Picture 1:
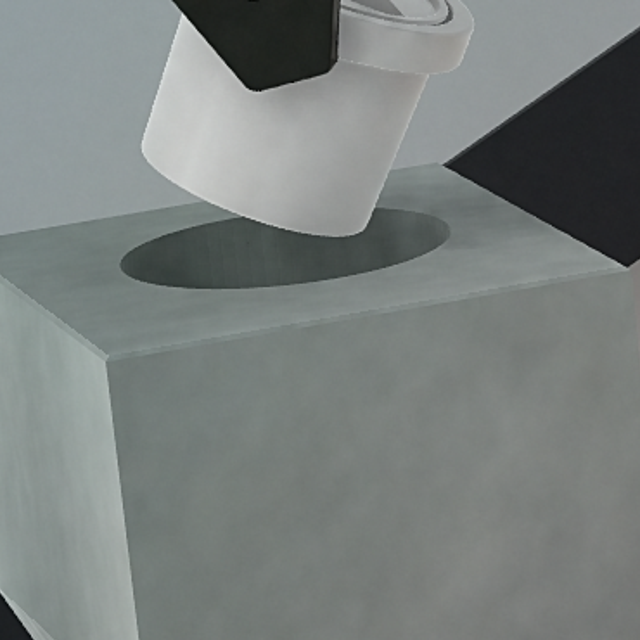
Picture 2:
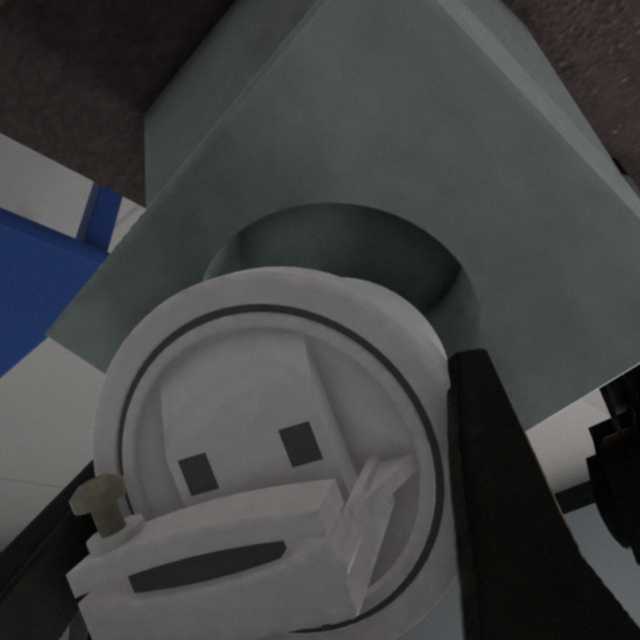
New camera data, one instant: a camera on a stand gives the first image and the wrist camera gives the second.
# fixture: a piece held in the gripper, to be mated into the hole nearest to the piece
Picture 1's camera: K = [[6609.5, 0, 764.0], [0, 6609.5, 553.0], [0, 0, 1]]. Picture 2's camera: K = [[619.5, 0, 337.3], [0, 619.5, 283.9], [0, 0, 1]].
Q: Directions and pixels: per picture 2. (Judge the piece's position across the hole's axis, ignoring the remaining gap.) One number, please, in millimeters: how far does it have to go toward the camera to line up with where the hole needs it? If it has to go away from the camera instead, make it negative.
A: +3 mm

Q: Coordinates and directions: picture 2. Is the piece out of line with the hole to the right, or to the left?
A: right

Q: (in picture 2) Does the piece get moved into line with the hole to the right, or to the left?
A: left

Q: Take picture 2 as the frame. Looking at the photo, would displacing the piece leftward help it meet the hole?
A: Yes

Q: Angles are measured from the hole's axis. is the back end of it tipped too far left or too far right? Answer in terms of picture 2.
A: left

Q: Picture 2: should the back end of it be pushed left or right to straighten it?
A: right

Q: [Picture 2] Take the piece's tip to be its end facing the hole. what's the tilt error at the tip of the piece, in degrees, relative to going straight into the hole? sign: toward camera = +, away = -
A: -23°

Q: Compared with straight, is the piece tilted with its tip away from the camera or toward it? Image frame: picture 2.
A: It's tilted with its tip away from the camera.

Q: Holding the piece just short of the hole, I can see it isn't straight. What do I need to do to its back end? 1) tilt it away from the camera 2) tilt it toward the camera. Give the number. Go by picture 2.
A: 1
